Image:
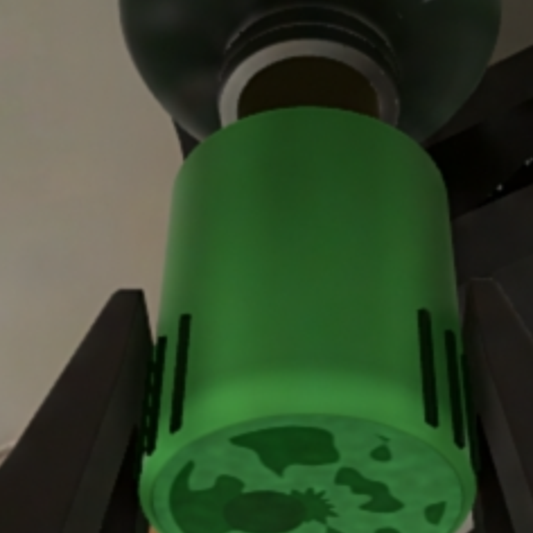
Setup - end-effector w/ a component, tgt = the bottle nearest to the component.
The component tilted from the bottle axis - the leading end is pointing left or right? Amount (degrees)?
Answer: 0 deg
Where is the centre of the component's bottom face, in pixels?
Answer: (309, 208)
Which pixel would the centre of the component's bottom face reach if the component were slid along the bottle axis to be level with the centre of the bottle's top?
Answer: (310, 129)
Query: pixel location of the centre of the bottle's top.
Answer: (309, 118)
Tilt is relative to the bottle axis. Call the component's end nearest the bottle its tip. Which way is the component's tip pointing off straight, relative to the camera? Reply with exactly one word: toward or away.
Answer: toward
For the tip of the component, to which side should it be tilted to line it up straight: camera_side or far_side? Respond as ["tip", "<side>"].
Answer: ["tip", "far_side"]
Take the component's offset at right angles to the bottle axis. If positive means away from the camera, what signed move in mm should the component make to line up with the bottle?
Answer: -2 mm
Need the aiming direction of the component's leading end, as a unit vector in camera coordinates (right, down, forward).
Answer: [-0.02, -0.72, 0.70]
